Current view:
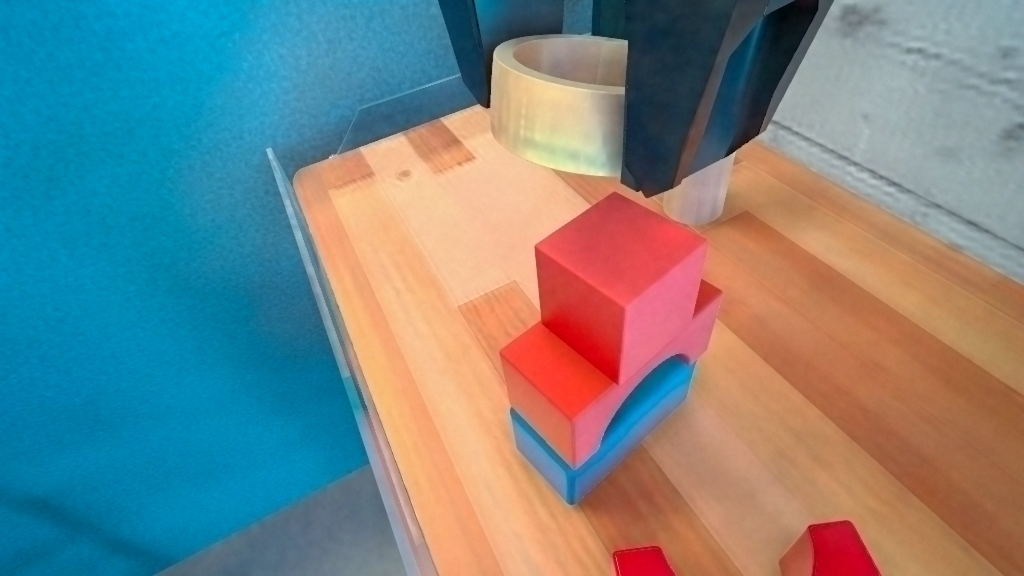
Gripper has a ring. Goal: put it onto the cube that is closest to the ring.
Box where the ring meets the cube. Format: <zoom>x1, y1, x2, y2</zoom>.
<zoom>320, 0, 780, 460</zoom>
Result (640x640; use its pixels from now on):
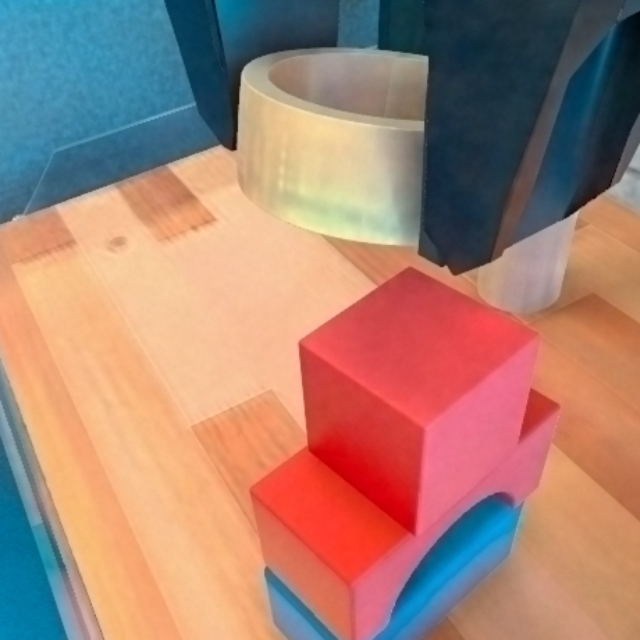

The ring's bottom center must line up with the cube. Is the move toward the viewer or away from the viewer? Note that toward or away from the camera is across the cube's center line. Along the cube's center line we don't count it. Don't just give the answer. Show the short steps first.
Bottom at x=370, y=185, cube at x=416, y=335
Gap along the axis ≈ 24.8 mm
Pushed straight on, it lands at x=373, y=311
Its miss has a component of 24.6 px away from the viewer
Scale that way ≈ 3.8 px/mm
Offset = 24.6 / 3.8 = 6.5 mm
Answer: toward

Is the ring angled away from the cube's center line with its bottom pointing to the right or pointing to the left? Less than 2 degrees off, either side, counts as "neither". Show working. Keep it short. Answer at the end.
Bottom at x=370, y=185
10 mm back along its center line: x=381, y=118
If it were straight, that would be at x=369, y=122
The difference has a component of 11.9 px to the right
At about 7.1 px/mm, that's 11.9 / 7.1 = 1.7 mm
Its upper end leans asin(1.7 / 10) = 10° that way, so its bottom points to the left
Answer: left

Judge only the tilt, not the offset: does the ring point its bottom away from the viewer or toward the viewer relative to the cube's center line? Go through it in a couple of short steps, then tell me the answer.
Bottom at x=370, y=185
10 mm back along its center line: x=381, y=118
If it were straight, that would be at x=369, y=122
The difference has a component of 5.5 px away from the viewer
At about 3.28 px/mm, that's 5.5 / 3.28 = 1.7 mm
Its upper end leans asin(1.7 / 10) = 10° that way, so its bottom points toward the viewer
Answer: toward

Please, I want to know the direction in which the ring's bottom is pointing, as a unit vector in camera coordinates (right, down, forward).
[-0.07, 0.78, 0.62]

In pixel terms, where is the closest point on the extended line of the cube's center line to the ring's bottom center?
x=422, y=207
